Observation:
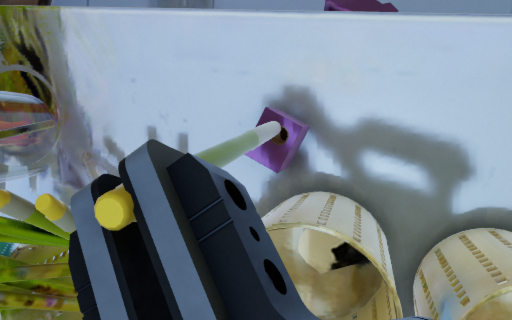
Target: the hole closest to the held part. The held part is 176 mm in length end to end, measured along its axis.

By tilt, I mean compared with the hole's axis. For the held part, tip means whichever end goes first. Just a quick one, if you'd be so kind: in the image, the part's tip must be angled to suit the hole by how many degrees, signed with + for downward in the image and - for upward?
+4°
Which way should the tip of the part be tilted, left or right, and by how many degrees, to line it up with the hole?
Right, 2 degrees
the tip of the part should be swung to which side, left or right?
right
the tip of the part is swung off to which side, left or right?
left
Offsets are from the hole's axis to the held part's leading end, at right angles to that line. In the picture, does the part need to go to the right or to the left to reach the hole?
It needs to go to the right.
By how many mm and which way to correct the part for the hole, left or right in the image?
1.1 mm right
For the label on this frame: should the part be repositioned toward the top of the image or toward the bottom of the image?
Bottom
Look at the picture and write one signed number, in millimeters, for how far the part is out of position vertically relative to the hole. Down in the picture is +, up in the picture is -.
-3.9 mm
